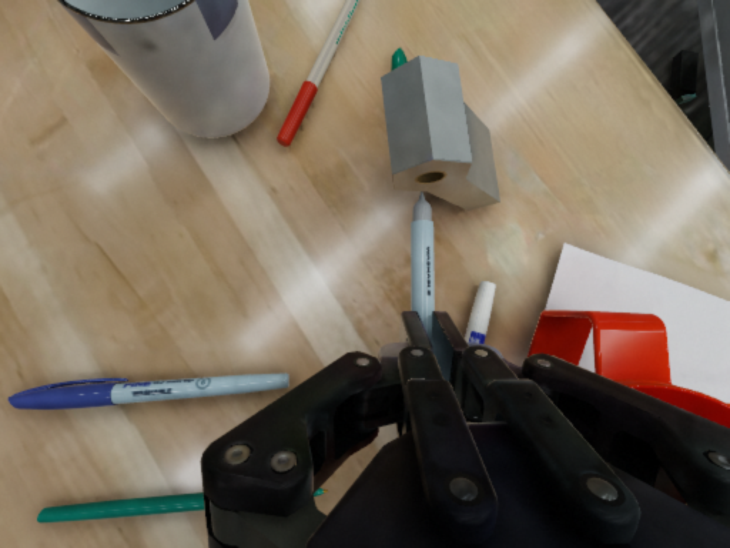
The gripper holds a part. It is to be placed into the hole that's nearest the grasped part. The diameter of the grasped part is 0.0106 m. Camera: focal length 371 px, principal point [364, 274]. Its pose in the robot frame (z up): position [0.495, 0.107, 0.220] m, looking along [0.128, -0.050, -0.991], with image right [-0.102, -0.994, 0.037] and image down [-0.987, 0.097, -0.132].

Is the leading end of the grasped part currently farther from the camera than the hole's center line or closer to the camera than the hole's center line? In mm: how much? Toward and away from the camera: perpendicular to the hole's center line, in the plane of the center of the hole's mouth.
6 mm farther
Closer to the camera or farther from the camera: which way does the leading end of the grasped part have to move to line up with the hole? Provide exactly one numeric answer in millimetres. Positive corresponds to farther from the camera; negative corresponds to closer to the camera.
-6
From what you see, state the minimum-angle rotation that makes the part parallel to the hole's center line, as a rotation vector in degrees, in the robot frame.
[0, 1, 7]
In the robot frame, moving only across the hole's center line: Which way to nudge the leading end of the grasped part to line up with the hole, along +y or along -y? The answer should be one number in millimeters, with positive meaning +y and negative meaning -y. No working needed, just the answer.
-3
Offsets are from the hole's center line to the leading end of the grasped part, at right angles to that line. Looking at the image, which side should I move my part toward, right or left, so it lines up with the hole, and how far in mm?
Right, 5 mm
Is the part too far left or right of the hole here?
left
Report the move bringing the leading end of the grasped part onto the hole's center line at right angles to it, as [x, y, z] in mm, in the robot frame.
[0.0, -3.2, 7.0]
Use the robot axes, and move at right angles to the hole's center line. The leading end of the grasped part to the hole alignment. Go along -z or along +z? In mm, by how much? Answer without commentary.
7 mm +z
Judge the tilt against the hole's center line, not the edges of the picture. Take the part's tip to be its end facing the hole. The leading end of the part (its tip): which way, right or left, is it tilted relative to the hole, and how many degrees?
Right, 7°
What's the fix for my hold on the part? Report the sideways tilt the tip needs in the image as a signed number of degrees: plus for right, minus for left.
-7°
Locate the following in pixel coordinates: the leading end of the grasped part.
[421, 192]
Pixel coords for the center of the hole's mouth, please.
[430, 177]
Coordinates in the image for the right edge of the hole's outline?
[444, 175]
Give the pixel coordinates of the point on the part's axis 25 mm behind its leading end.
[422, 244]
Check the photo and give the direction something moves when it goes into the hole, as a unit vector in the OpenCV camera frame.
[-0.10, -0.99, 0.13]
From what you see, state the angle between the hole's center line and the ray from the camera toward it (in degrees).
70
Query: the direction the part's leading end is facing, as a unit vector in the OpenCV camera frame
[0.01, -0.99, 0.12]
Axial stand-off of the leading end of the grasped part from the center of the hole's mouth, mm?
4 mm
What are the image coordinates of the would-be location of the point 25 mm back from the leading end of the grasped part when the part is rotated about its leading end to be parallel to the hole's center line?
[428, 244]
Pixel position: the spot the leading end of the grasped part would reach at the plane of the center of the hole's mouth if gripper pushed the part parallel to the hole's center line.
[420, 184]
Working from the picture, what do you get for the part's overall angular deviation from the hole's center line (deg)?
7
